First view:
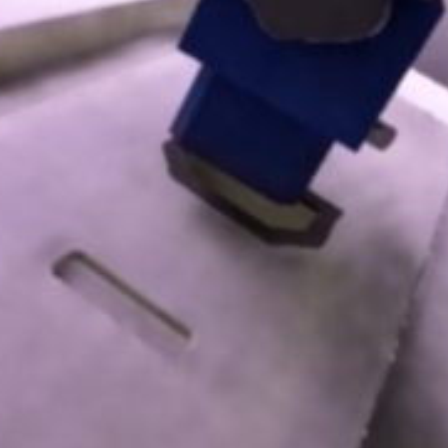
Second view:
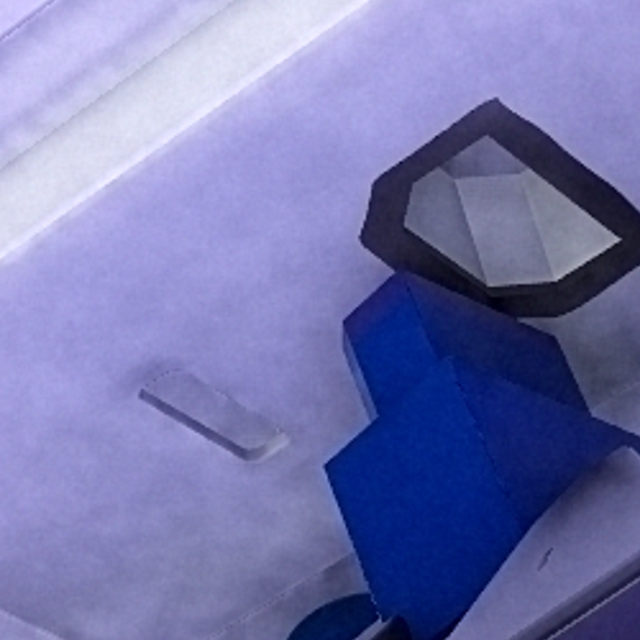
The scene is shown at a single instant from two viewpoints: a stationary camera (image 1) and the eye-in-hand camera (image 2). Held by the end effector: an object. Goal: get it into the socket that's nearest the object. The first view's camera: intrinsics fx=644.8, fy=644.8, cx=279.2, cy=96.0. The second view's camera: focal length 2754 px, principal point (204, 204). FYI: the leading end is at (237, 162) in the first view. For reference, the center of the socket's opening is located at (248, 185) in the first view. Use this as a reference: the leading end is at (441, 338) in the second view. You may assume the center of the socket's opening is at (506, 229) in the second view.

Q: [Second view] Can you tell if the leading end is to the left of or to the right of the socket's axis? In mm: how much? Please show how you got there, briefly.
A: Leading end at (441, 338), socket at (506, 229)
Gap along the axis ≈ 6.1 mm
Pushed straight in, it lands at (421, 272)
Its miss has a component of 93.5 px to the left
Scale that way ≈ 14.14 px/mm
Offset = 93.5 / 14.14 = 6.6 mm
Answer: left, 6.6 mm
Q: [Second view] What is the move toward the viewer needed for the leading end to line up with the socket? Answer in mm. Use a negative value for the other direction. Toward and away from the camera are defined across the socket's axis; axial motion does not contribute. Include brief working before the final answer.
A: The second view: leading end at (441, 338), socket at (506, 229)
The first view: leading end at (237, 162), socket at (248, 185)
Let g be the gap along the axis, d the offset away from the second view's camera, and s the offset to the right in the second view
s ≈ -6.6 mm
In the second view it looks 5.9 mm out along the axis: 0.79 g + 0.62 d + 0.01 s = 5.9
In the first view it looks 1.8 mm out along the axis: 0.85 g - 0.31 d + 0.43 s = 1.8
Solving: g = 6.1 mm, d = 1.8 mm
Answer: 1.8
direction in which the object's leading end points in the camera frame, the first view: [-0.46, 0.83, 0.33]
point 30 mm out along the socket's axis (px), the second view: (622, 582)
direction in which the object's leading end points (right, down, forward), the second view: [-0.26, -0.71, 0.66]
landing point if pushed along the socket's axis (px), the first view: (217, 202)
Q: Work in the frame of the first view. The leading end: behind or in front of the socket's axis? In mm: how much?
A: in front, 6.4 mm
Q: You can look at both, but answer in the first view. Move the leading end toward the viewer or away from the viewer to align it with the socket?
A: away
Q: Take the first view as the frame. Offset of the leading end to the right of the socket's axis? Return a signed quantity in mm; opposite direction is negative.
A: -2.5
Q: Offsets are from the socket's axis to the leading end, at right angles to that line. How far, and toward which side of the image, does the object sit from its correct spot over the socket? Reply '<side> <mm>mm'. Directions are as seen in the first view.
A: left 2.5mm
